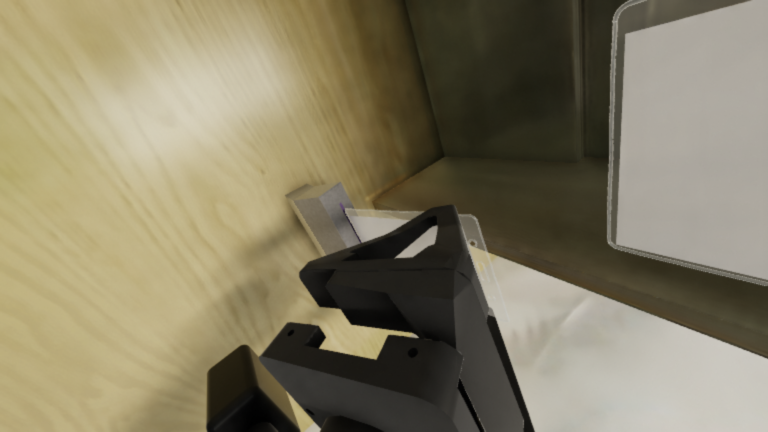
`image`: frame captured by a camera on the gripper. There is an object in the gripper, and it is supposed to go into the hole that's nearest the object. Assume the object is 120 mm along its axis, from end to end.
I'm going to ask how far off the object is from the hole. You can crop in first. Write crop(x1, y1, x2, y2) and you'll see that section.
crop(300, 110, 600, 410)
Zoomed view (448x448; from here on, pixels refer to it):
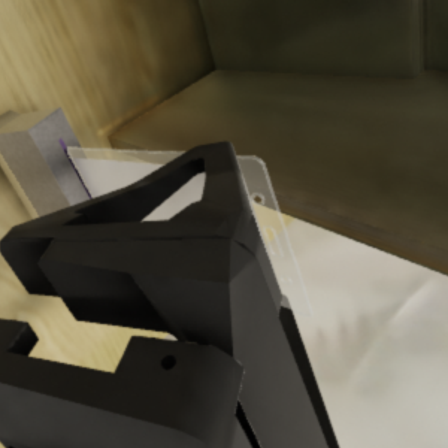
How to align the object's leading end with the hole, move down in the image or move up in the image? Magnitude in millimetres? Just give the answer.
0.5 mm down
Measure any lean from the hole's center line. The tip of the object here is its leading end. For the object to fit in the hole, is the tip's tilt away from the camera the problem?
Yes
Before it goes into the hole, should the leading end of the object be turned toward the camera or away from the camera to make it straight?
toward
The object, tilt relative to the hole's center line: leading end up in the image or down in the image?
Up
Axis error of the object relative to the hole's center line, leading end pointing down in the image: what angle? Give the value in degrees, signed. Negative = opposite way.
-4
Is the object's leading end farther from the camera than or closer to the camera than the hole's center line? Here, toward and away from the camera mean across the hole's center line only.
Closer
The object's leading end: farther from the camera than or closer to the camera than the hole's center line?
Closer
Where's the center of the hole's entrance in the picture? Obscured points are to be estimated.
(94, 203)
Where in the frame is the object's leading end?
(94, 202)
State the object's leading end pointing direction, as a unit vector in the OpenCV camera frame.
[-0.63, -0.04, 0.77]
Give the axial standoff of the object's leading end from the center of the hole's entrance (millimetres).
3.8
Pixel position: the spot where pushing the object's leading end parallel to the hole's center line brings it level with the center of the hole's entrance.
(90, 202)
